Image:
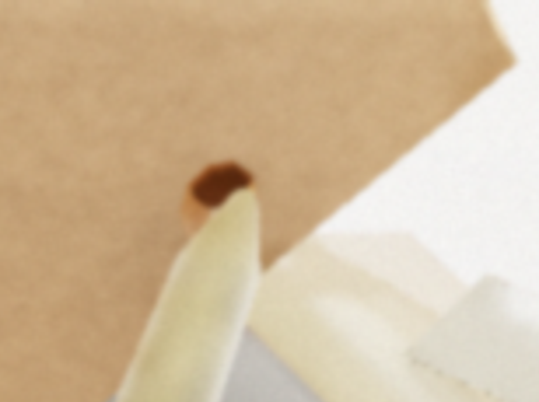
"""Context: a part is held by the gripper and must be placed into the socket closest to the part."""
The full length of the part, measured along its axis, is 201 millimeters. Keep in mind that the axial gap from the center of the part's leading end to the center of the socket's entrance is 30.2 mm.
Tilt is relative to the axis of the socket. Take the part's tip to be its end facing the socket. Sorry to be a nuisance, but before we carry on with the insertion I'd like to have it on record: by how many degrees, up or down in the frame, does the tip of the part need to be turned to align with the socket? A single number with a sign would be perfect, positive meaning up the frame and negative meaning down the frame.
-11.6°
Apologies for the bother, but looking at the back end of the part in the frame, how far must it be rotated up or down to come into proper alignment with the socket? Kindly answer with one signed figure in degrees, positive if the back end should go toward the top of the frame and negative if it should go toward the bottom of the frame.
+11.6°
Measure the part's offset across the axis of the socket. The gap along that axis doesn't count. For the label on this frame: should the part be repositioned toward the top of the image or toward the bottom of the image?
Bottom
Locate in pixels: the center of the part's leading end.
[242, 202]
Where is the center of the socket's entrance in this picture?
[218, 205]
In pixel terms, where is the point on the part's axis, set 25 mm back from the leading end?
[175, 386]
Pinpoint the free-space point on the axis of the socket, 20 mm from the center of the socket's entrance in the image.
[211, 258]
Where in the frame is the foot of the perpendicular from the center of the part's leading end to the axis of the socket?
[207, 292]
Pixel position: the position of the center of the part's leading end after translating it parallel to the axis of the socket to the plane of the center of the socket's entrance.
[246, 131]
